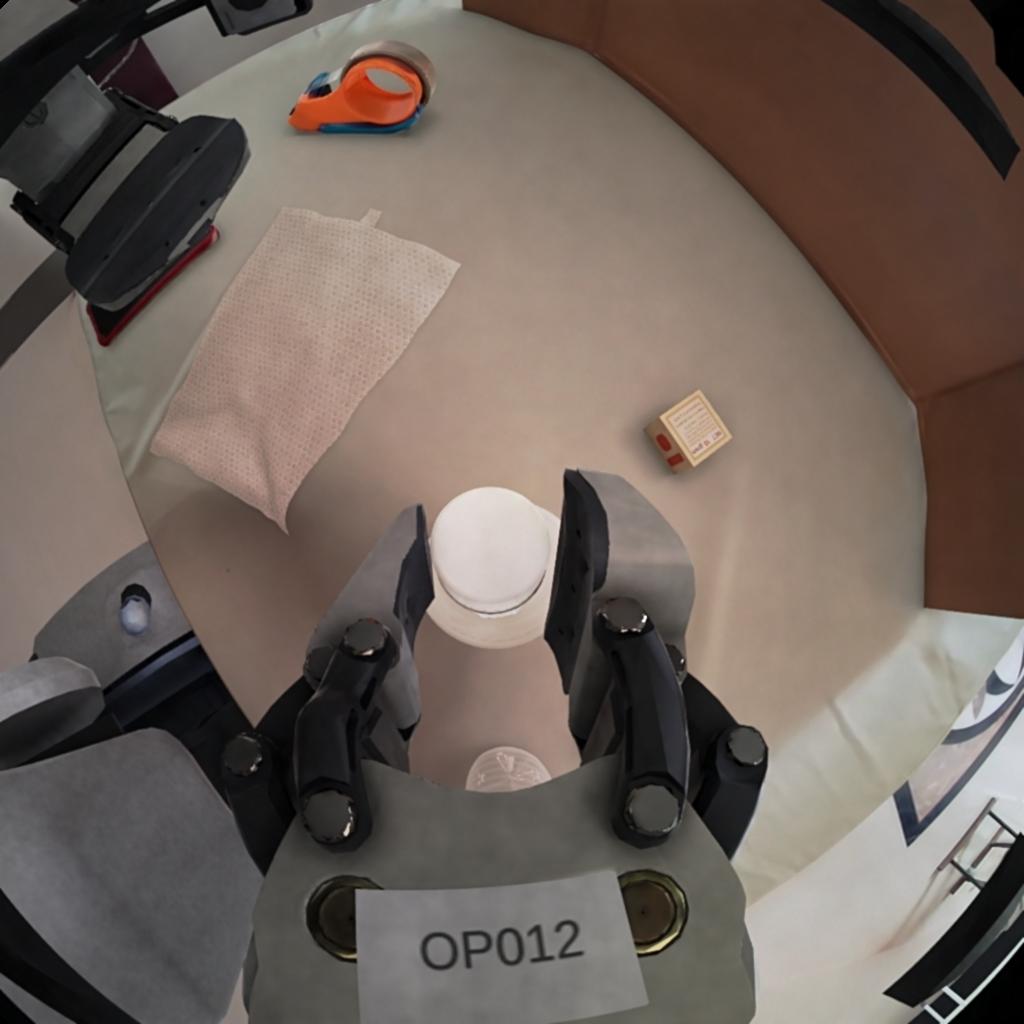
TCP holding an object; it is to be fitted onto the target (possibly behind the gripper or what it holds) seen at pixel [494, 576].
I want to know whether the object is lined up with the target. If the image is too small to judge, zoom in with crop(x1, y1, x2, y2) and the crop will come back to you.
crop(410, 440, 620, 650)
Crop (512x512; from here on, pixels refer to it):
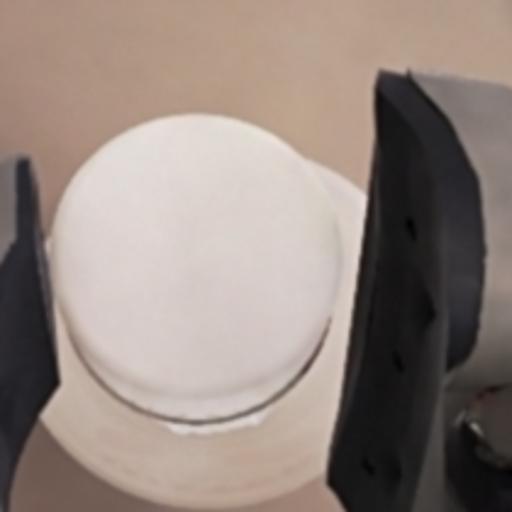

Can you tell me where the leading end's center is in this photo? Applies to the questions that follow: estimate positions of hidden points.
(197, 291)

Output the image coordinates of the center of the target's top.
(205, 332)

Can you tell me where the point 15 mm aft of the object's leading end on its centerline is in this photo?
(194, 261)

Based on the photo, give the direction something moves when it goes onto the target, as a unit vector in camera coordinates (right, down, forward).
[-0.04, 0.07, 1.00]

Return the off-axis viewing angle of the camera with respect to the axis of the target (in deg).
3

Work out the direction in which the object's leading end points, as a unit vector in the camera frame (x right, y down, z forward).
[-0.02, 0.30, 0.95]

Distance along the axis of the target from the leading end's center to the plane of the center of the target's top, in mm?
Unclear from nearly end-on: roughly 4 to 20 mm. A side view would settle it.

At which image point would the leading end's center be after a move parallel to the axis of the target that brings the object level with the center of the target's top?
(197, 290)

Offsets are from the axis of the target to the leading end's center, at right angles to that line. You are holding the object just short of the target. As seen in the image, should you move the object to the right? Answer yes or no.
Yes

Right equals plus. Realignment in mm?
1.0 mm

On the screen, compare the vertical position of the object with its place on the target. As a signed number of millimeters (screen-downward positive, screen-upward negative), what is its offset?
-5.2 mm

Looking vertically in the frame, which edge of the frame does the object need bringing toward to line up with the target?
The bottom edge

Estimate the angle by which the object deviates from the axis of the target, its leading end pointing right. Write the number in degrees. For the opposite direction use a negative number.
1

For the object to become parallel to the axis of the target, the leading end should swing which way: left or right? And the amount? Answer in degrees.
1° left

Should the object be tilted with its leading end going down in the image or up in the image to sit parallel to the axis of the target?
up

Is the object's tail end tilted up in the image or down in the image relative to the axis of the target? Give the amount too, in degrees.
13° up

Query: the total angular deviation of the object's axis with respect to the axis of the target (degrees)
13
